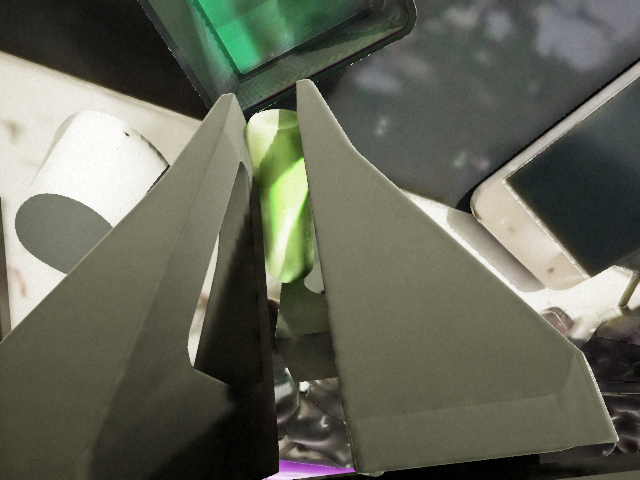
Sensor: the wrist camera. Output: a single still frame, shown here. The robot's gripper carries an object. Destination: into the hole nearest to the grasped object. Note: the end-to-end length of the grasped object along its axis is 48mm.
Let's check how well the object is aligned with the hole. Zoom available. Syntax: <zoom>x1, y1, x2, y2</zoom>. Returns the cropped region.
<zoom>130, 80, 400, 350</zoom>
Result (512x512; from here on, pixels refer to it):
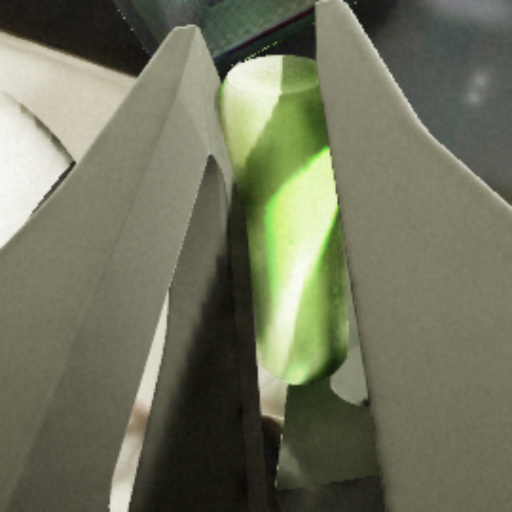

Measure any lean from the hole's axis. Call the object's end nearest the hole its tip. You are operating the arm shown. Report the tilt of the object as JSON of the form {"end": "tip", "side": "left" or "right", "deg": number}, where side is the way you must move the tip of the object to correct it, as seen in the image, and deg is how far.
{"end": "tip", "side": "right", "deg": 12}

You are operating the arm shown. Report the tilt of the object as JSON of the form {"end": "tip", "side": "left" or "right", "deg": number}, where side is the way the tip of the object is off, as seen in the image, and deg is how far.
{"end": "tip", "side": "left", "deg": 12}

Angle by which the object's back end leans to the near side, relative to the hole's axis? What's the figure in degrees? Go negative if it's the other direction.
+7

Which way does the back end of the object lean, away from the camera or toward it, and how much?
Toward the camera, 7 degrees.
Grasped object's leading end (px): (303,363)
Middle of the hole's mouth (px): (381,371)
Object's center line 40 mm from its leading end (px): (284,132)
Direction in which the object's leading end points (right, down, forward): [0.01, 0.76, 0.65]
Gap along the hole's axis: 5.1 mm
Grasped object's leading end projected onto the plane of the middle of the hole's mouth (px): (312,386)
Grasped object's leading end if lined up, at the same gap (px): (374,347)
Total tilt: 14°
